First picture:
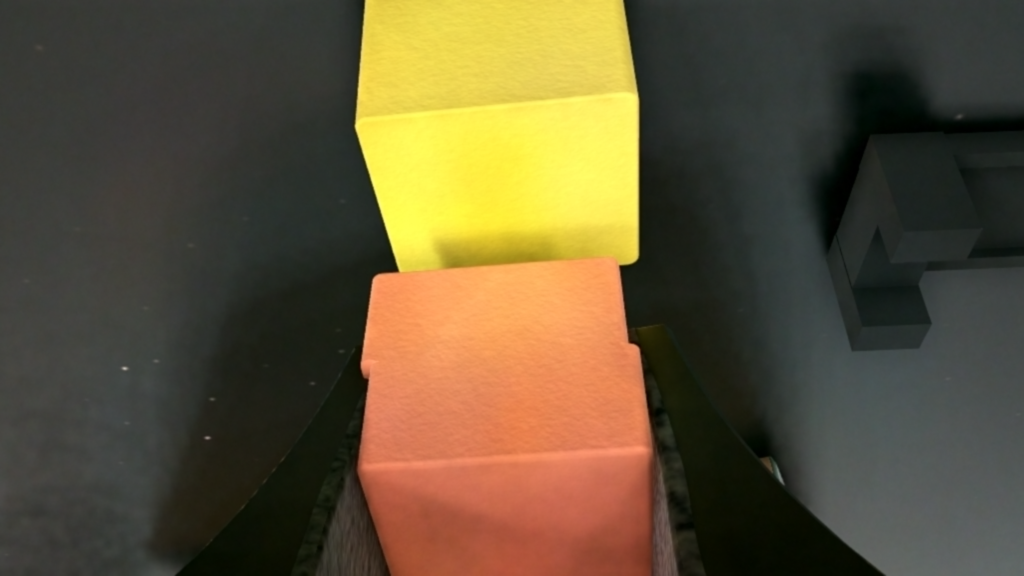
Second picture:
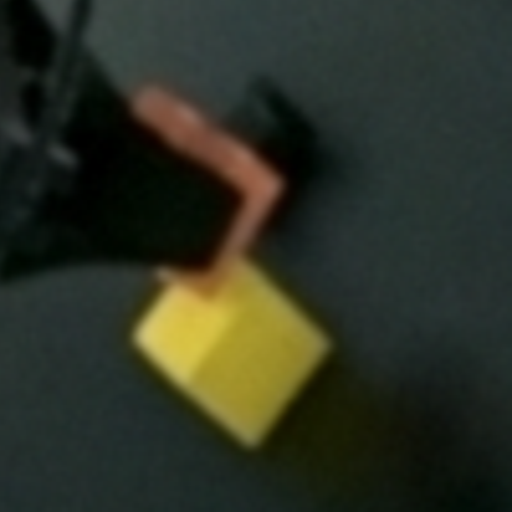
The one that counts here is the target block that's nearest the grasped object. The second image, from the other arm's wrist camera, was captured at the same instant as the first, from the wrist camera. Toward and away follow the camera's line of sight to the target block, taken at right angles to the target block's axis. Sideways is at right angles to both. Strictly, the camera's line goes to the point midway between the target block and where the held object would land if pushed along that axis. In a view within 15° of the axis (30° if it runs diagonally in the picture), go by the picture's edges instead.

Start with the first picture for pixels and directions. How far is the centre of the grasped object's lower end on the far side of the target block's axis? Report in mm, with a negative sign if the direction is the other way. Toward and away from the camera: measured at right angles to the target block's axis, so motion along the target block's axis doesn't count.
20.1
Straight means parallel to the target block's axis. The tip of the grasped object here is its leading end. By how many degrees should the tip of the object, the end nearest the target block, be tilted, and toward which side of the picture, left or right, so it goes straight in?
2° to the left
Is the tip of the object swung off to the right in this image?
Yes.
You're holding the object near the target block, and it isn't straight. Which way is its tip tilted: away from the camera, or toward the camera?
away
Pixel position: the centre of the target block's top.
[508, 199]
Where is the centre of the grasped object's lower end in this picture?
[506, 352]
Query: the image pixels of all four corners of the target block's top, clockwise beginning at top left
[350, 119], [640, 91], [640, 265], [402, 286]
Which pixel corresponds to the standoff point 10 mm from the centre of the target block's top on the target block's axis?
[511, 256]
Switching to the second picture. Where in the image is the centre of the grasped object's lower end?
[222, 222]
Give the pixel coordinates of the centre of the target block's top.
[196, 306]
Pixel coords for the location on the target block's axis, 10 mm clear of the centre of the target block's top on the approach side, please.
[173, 285]
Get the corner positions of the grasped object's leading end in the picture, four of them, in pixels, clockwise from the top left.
[234, 142], [284, 182], [211, 305], [164, 261]
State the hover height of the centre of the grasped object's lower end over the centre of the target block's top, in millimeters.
11.7 mm
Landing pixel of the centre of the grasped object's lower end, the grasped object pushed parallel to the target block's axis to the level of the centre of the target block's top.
[248, 248]
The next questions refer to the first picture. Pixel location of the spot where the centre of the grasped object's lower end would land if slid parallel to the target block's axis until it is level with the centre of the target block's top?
[504, 288]
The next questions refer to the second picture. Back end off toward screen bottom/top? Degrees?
Toward screen bottom, 11°
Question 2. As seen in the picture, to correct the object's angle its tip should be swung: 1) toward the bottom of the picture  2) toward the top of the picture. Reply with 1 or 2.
1
